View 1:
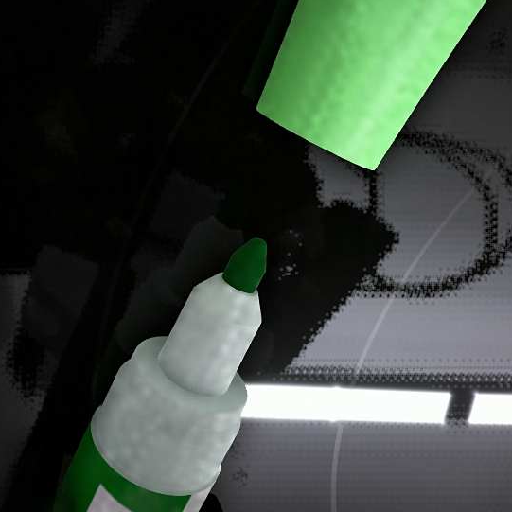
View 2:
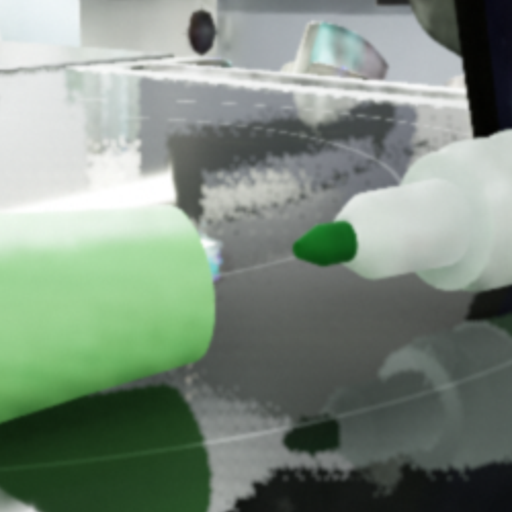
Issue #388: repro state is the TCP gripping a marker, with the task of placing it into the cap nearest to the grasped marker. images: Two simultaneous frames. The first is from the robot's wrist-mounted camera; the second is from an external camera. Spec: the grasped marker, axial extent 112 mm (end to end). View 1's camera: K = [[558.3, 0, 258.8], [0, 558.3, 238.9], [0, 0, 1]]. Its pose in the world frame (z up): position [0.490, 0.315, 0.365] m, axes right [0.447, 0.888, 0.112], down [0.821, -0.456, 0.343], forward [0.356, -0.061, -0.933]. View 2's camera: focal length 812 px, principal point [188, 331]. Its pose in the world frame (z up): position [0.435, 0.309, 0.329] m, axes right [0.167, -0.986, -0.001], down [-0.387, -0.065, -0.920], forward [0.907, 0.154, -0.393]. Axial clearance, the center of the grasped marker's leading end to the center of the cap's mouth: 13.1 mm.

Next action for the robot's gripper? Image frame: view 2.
It's lined up and straight, so push it straight in.
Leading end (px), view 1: [260, 239]
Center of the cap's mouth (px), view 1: [315, 139]
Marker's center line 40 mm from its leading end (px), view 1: [129, 497]
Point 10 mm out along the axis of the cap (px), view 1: [275, 215]
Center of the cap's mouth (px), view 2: [177, 284]
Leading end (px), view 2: [296, 250]
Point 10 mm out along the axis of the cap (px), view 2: [266, 269]
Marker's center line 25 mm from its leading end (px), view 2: [480, 214]
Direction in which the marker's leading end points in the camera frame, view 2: [-0.89, 0.20, -0.41]
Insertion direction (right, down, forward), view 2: [-0.89, 0.18, -0.42]
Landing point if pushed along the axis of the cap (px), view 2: [180, 269]
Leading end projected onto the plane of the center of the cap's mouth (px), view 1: [313, 139]
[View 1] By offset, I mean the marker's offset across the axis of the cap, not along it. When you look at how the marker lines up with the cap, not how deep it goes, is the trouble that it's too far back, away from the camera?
No
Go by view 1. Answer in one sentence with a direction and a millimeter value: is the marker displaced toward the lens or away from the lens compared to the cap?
It is displaced 1.9 mm toward the lens.
